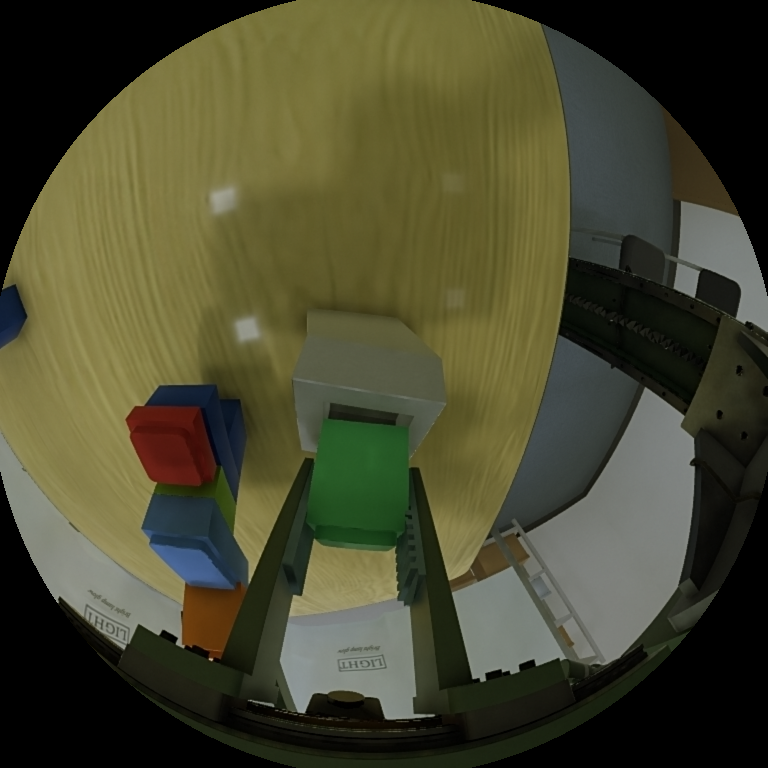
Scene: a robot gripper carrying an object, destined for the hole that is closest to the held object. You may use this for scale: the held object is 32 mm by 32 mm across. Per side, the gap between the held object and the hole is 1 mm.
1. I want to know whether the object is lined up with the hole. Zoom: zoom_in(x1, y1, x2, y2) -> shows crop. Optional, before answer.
zoom_in(240, 360, 490, 610)
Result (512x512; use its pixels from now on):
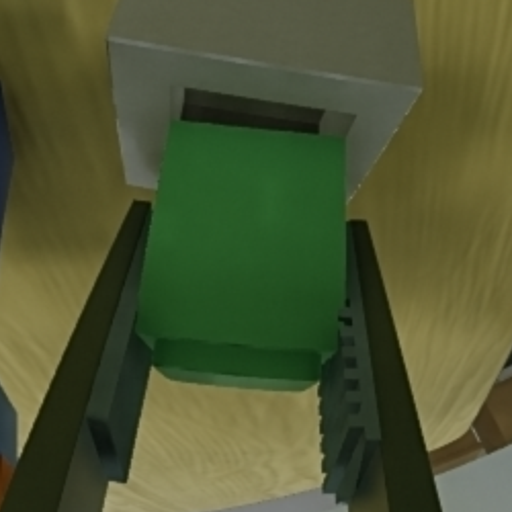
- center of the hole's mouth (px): (252, 146)
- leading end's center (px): (254, 168)
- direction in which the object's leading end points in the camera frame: [0.05, -0.77, 0.64]
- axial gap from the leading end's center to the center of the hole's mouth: 3.3 mm
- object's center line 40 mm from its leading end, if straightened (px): (234, 364)
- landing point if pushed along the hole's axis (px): (255, 154)
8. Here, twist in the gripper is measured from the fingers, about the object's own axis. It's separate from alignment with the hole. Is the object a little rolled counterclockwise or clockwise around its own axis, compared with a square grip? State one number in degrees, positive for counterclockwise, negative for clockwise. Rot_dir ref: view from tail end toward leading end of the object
0
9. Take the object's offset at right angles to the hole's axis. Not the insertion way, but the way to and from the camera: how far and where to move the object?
3.1 mm closer to the camera
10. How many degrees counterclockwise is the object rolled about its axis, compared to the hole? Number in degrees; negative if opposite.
5
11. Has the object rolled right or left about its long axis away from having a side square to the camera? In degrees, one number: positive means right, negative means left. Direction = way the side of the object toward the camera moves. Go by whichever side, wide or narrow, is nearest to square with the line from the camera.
0
